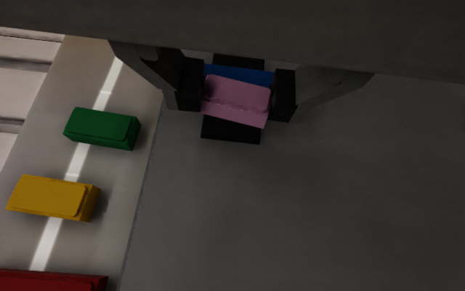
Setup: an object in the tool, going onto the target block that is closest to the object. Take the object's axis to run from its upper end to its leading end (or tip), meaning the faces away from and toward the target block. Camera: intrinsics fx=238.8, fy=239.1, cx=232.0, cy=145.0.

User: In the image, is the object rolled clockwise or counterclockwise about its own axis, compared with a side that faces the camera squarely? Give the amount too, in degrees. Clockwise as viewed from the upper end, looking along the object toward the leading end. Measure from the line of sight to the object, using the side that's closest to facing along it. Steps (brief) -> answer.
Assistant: Across its leading end, its midline runs from (202, 99) to (266, 115)
Square to the camera, that would run from (201, 102) to (266, 112)
So it's rolled about 7° clockwise
Final answer: 7° clockwise
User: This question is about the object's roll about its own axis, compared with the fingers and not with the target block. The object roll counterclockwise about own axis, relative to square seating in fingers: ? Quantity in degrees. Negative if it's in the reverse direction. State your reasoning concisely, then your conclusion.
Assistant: Across its leading end, its midline runs from (202, 99) to (266, 115)
Square in the fingers, that would run from (201, 104) to (266, 111)
So it's rolled about 10° clockwise
Final answer: -10
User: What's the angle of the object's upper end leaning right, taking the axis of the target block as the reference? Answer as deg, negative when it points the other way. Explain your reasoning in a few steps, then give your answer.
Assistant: Leading end at (234, 107)
10 mm back along its center line: (236, 93)
If it were straight, that would be at (236, 96)
The difference has a component of 0.1 px right
At about 2.22 px/mm, that's 0.1 / 2.22 = 0.0 mm
Its upper end leans asin(0.0 / 10) = 0° that way
Final answer: 0
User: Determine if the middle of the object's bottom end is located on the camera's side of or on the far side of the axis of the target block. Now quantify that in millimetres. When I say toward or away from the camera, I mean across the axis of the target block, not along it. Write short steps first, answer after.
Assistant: Leading end at (234, 107), target block at (237, 77)
Gap along the axis ≈ 4.0 mm
Pushed straight on, it lands at (233, 111)
Its miss has a component of 34.7 px towards the camera
Scale that way ≈ 1.62 px/mm
Offset = 34.7 / 1.62 = 21.4 mm
Final answer: 21.4 mm to the camera's side
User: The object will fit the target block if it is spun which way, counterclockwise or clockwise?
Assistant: counterclockwise
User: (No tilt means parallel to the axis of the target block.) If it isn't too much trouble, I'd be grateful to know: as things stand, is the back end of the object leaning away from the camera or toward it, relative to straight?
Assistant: Away
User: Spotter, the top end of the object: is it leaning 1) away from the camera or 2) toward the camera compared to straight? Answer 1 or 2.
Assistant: 1
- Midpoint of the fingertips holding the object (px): (234, 105)
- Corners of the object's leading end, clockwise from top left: (207, 88), (268, 103), (263, 128), (197, 112)
